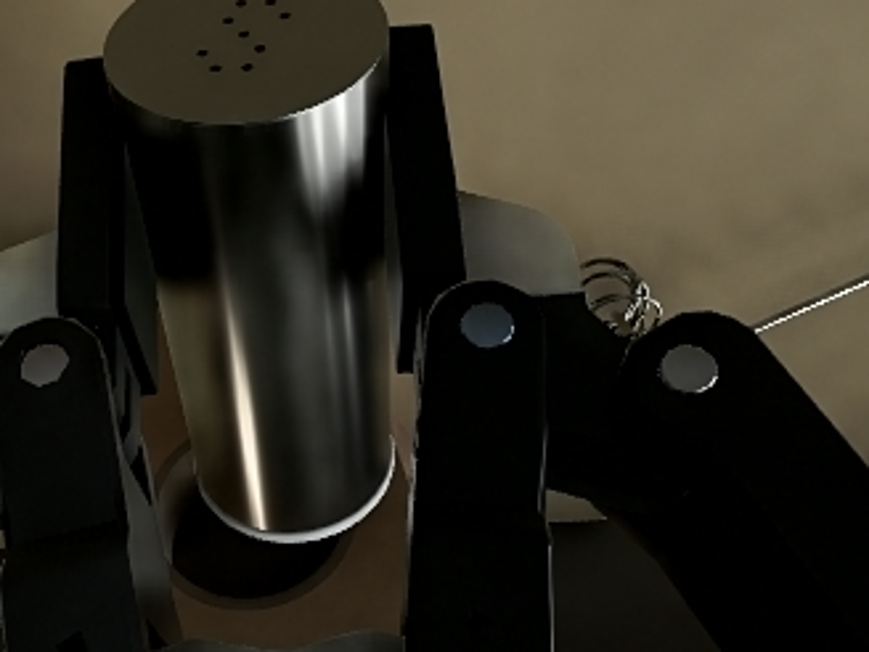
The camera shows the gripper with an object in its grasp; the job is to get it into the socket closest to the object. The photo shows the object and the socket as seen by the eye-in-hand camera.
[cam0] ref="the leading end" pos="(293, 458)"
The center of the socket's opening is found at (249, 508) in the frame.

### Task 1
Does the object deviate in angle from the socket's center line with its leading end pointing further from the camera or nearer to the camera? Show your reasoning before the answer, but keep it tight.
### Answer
If it were straight, the object would be seen about 30° from end-on
It's seen about 36° from end-on
Its tail end leans 36 - 30 = 6° further from the camera, so its leading end points nearer to the camera
So: Nearer
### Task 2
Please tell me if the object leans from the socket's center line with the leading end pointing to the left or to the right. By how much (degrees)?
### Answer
Left, 2 degrees
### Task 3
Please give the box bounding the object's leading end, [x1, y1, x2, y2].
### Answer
[195, 382, 393, 543]
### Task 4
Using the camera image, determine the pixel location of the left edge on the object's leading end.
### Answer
(196, 477)
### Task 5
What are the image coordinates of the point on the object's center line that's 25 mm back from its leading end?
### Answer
(281, 359)
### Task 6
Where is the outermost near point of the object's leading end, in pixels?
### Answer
(313, 542)
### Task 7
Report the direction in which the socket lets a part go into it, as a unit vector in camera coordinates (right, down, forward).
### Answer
[0.12, 0.54, 0.83]
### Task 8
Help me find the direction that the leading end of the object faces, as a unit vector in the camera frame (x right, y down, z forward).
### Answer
[0.11, 0.64, 0.76]
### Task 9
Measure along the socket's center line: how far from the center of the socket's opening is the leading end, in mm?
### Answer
16.2 mm
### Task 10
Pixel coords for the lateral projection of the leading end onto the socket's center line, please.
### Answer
(238, 464)
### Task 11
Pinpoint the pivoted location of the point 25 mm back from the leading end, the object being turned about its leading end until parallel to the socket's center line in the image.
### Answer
(279, 375)
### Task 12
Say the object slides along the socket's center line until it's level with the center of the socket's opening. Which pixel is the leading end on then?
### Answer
(301, 503)
